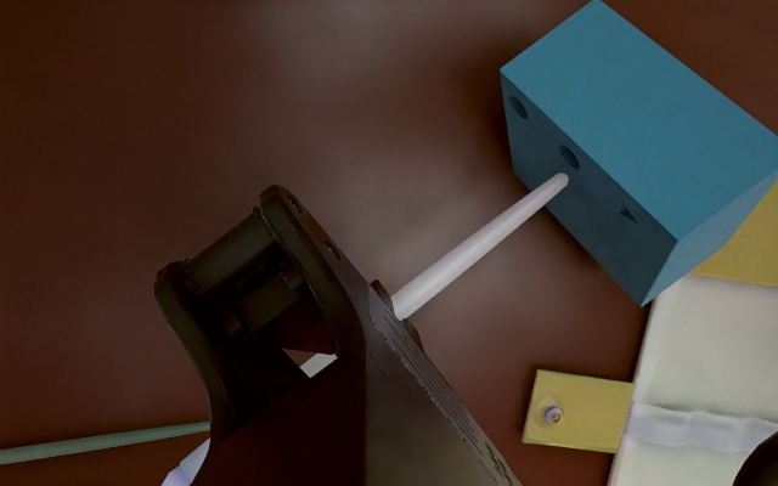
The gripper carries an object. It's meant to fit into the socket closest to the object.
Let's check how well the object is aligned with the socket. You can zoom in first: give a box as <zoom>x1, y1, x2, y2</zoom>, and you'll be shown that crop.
<zoom>470, 110, 600, 240</zoom>
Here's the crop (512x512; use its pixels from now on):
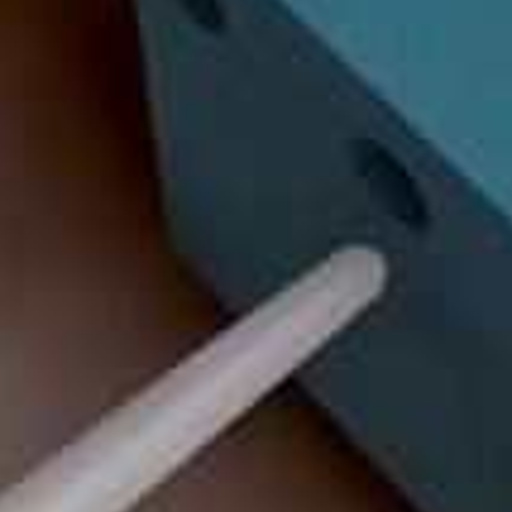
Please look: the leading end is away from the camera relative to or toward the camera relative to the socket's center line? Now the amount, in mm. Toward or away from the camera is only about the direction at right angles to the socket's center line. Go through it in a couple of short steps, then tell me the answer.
Leading end at [375, 259], socket at [389, 183]
Gap along the axis ≈ 2.5 mm
Pushed straight in, it lands at [401, 240]
Its miss has a component of 25.5 px away from the camera
Scale that way ≈ 4.54 px/mm
Offset = 25.5 / 4.54 = 5.6 mm
=> Away, 5.6 mm
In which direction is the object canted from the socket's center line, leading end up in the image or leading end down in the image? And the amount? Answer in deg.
Up, 2°
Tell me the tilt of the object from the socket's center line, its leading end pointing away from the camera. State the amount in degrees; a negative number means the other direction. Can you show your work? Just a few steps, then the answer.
If it were straight, the object would be seen about 72° from end-on
It's seen about 68° from end-on
Its back end leans 72 - 68 = 4° toward the camera, so its leading end points away from the camera
=> 4
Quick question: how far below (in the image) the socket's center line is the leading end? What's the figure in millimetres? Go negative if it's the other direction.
3.9
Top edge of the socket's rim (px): [351, 135]
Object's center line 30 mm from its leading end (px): [67, 501]
